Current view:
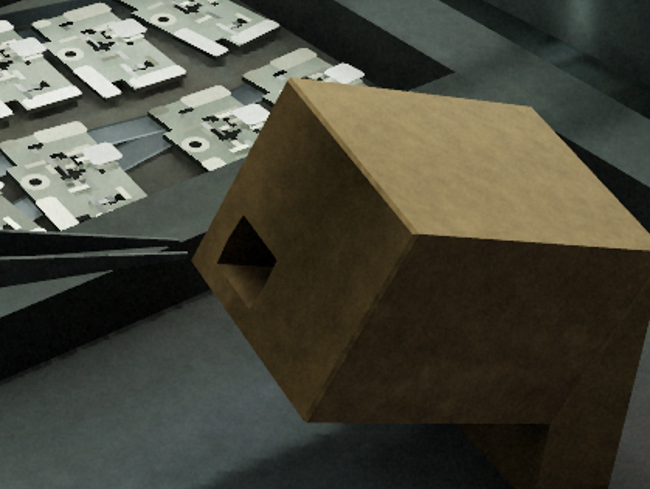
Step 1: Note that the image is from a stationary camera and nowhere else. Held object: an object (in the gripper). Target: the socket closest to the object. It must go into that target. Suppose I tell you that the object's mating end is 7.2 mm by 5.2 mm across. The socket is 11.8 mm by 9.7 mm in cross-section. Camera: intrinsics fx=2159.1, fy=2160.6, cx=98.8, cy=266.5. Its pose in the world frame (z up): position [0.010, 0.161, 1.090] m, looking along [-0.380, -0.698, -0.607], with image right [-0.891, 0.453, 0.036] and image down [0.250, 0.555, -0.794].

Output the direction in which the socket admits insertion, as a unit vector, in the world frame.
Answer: [-0.94, 0.00, -0.35]
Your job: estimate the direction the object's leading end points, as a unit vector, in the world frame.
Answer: [-0.97, 0.01, -0.24]
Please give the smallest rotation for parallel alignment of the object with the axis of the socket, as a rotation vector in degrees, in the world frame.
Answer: [0, -7, 1]
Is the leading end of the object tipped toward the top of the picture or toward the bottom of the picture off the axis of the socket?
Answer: Up
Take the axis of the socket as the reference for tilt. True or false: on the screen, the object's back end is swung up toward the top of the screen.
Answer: False
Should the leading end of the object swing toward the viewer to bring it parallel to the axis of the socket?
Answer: No
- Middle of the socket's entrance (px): [246, 261]
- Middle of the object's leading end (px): [183, 248]
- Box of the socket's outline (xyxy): [215, 212, 278, 311]
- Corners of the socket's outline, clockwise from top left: [242, 212], [278, 261], [250, 311], [215, 262]
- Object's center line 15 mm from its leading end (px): [96, 252]
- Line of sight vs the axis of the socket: 51.4 degrees
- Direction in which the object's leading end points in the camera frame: [0.86, -0.05, 0.51]
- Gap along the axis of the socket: 12.6 mm
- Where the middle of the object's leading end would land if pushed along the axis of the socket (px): [249, 252]
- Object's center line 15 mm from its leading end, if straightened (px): [100, 243]
